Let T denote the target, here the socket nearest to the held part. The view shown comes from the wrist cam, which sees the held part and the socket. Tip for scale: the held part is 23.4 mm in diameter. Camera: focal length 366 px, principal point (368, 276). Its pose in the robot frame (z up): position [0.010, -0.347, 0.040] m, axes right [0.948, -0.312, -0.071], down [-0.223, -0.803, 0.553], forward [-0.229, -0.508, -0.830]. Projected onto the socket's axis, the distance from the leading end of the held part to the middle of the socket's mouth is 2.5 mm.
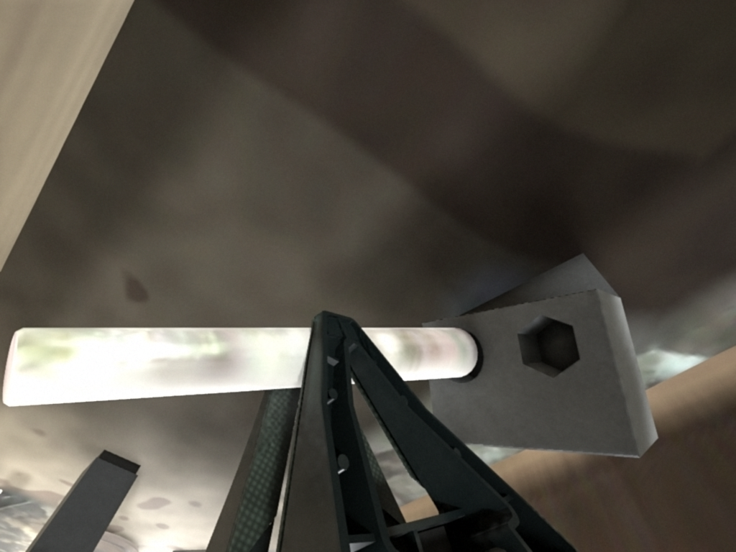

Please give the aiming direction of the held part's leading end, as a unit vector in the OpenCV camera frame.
[0.66, 0.14, 0.74]

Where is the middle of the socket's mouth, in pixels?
(458, 355)

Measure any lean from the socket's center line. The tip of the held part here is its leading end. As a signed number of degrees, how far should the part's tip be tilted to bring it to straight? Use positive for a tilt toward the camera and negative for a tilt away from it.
+3.7°

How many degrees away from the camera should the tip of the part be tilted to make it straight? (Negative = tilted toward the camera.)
-3.7°

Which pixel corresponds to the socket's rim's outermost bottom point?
(461, 383)

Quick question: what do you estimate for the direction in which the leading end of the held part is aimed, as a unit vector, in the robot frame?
[0.42, -0.69, -0.58]

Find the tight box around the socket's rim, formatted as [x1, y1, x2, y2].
[436, 328, 483, 383]

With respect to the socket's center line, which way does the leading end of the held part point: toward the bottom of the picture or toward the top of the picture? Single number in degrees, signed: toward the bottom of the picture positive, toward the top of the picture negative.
-0.2

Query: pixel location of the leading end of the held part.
(455, 352)

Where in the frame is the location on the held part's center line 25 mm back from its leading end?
(428, 352)

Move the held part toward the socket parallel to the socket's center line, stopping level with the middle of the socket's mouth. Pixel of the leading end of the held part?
(458, 352)
